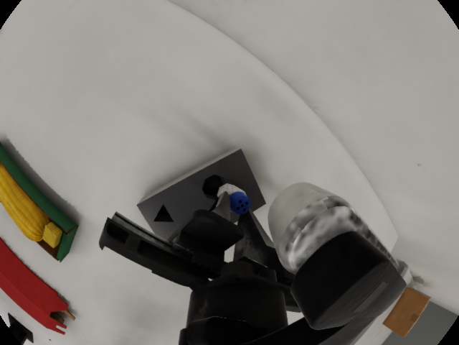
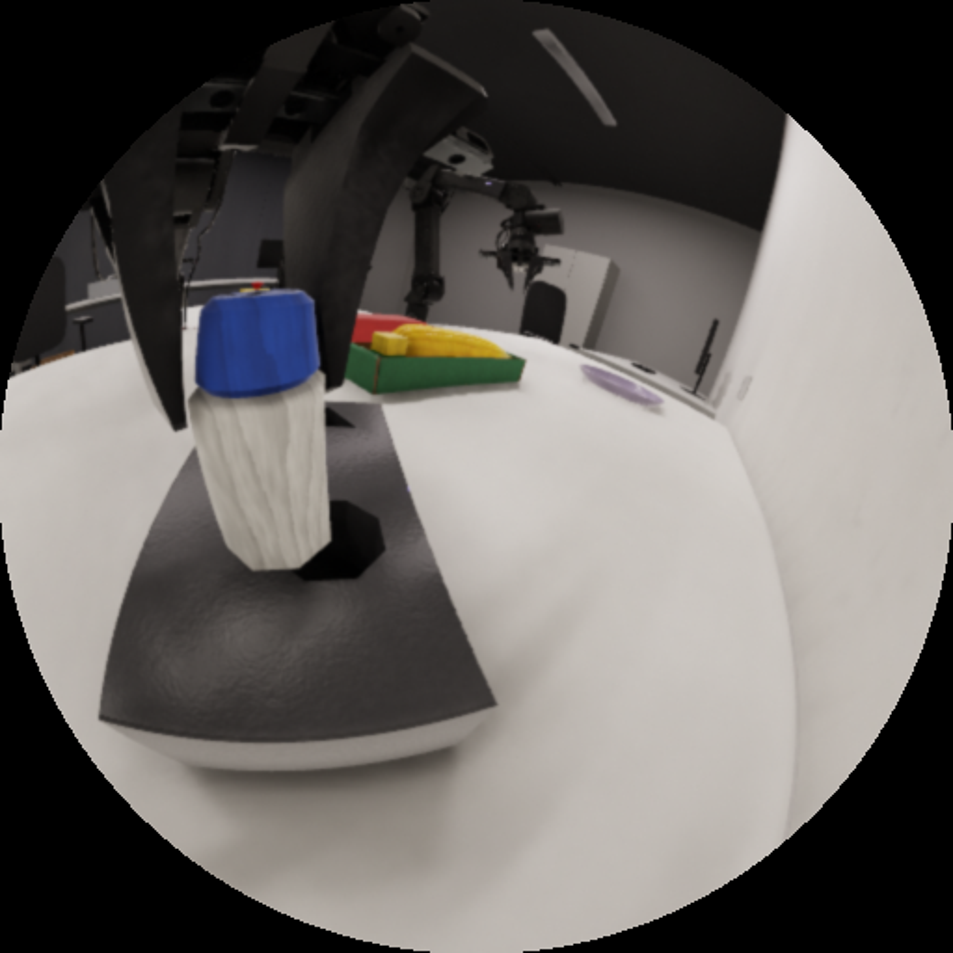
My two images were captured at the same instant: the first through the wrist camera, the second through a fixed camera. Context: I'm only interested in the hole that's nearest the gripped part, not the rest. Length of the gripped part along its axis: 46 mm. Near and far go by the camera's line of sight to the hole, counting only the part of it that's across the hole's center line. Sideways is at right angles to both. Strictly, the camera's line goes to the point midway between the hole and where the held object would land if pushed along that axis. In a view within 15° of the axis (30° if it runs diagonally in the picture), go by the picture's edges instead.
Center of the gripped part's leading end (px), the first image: (227, 193)
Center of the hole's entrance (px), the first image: (215, 187)
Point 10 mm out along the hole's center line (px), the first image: (216, 189)
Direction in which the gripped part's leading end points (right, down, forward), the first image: [-0.31, -0.13, 0.94]
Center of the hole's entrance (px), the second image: (327, 535)
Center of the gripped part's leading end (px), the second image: (280, 533)
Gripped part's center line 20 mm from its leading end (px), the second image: (264, 449)
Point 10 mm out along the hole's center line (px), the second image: (326, 503)
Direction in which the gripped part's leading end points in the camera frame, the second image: [-0.20, 0.82, 0.53]
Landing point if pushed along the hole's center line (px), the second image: (285, 560)
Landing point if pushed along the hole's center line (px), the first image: (225, 192)

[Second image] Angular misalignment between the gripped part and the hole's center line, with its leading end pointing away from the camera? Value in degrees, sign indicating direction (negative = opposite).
0

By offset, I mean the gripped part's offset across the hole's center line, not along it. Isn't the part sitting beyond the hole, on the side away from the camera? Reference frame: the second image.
No

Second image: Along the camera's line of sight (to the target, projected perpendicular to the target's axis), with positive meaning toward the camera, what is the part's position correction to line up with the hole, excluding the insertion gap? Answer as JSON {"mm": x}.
{"mm": -7}

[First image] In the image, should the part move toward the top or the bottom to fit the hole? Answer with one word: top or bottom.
top
